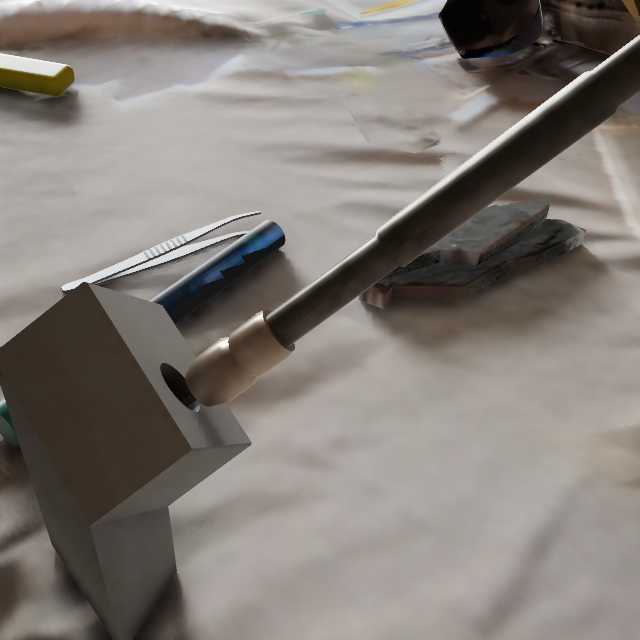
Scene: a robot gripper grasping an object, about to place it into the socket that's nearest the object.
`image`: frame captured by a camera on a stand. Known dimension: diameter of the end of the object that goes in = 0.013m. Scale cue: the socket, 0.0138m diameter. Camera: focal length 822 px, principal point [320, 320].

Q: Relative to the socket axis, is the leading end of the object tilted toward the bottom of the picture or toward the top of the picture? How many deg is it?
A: 0°
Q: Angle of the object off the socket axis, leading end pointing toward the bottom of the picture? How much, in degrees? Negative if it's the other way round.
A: 0
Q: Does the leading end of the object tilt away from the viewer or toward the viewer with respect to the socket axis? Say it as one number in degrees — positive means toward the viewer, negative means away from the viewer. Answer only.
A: -8
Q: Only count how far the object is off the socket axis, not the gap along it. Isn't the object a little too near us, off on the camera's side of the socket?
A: No
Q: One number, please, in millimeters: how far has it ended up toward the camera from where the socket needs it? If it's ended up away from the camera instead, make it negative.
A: -5 mm
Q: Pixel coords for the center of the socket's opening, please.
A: [180, 387]
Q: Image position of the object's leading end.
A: [196, 391]
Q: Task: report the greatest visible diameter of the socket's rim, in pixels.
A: 60
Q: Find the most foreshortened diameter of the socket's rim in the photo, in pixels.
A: 19
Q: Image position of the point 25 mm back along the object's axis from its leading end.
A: [276, 332]
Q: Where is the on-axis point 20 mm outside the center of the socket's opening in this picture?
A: [247, 335]
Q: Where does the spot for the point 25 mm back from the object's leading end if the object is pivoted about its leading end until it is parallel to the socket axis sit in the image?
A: [279, 328]
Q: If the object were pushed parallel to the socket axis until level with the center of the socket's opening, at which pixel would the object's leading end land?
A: [193, 393]
